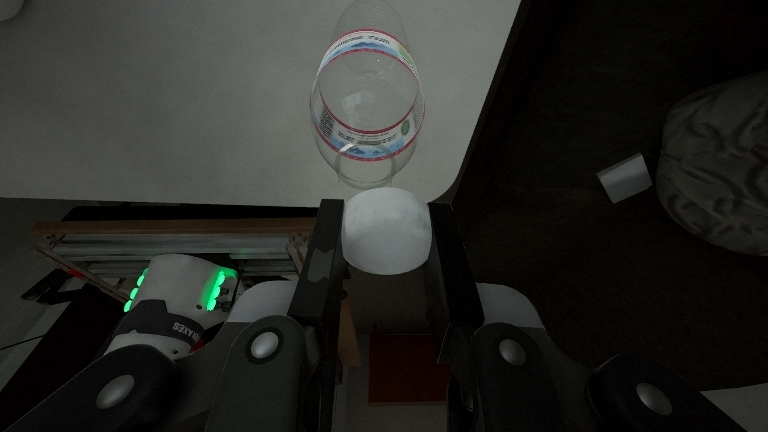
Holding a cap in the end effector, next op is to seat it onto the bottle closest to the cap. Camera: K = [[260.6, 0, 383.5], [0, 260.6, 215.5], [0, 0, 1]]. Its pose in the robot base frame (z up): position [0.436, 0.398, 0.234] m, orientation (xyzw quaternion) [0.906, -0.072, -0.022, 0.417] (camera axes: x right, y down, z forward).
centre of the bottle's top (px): (365,183)
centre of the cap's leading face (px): (386,220)
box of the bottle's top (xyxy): [338, 162, 391, 201]
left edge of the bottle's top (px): (338,183)
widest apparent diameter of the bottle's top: 53 px
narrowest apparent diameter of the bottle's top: 39 px
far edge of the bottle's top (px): (365,202)
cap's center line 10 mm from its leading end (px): (386,246)
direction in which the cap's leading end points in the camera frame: [0.01, -0.72, 0.69]
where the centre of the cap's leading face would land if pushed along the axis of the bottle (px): (384,162)
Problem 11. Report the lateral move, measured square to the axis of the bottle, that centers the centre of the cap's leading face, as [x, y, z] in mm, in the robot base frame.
[-9.7, -9.8, 0.0]
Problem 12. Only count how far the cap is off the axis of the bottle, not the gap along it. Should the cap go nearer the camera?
No
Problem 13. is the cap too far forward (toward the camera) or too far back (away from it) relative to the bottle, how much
too far forward, 11.4 mm
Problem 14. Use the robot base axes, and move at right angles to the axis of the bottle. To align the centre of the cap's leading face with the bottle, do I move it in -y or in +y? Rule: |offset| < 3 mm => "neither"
-y
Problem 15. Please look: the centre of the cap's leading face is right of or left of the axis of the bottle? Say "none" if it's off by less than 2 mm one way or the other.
right
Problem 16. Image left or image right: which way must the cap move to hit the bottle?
Image left
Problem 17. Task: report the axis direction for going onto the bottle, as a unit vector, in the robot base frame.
[0.00, 0.00, -1.00]
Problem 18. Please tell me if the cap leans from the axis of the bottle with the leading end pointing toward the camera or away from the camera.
away
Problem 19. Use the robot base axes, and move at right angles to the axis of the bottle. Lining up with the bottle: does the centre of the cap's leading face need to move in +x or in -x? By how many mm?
9.7 mm -x
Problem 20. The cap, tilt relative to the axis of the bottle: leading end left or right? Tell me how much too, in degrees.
2° right
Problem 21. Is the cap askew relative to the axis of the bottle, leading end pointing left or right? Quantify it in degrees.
2° right
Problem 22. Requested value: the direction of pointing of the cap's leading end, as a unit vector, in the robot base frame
[0.02, -0.06, -1.00]
